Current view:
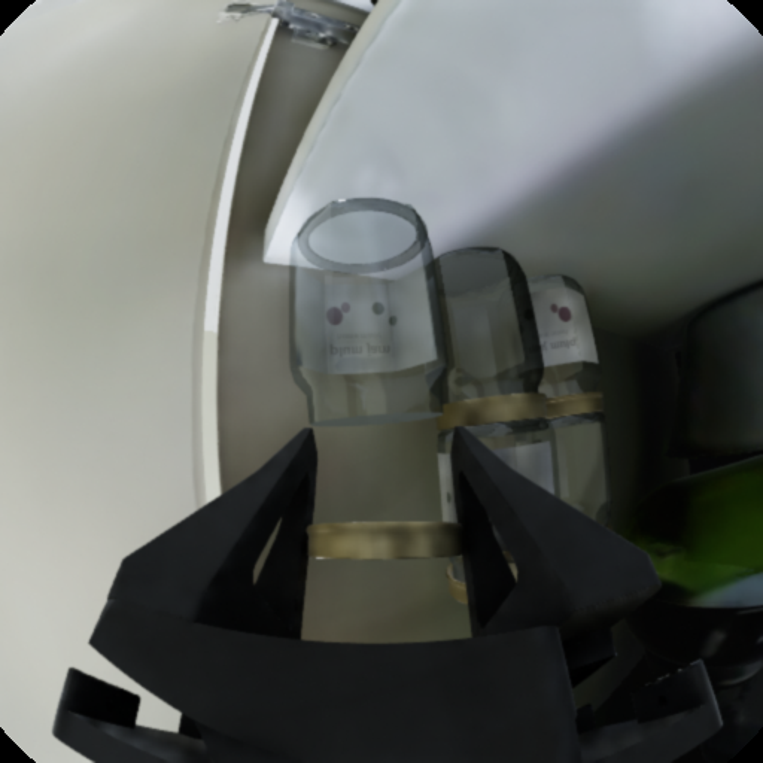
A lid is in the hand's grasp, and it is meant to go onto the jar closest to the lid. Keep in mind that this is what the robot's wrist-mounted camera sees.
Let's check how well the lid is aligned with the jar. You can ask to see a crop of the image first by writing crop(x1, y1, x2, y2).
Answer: crop(250, 340, 490, 580)
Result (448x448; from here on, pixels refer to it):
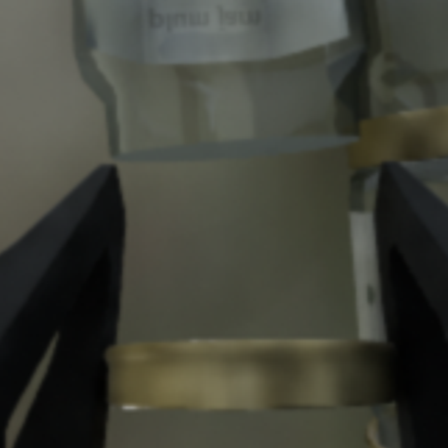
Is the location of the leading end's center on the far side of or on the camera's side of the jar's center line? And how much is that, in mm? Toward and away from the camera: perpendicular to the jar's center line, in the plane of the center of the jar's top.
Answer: Unclear from this view: somewhere between 8.0 mm to the camera's side and 19.0 mm to the far side. I'd look again from closer, or from another side.
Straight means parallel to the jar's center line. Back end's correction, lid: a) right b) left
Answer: a
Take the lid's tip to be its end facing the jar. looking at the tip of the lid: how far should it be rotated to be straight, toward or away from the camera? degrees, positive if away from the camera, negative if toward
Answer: -18.1°
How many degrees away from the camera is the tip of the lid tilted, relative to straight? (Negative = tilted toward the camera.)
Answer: 18.1°
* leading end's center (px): x=251, y=353
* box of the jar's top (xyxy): [110, 135, 360, 162]
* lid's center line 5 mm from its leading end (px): x=251, y=383
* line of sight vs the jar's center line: 86.0°
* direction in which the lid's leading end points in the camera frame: [-0.01, -0.88, 0.48]
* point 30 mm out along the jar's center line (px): x=249, y=331
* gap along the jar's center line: 34.0 mm
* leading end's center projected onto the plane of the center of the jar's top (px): x=235, y=151
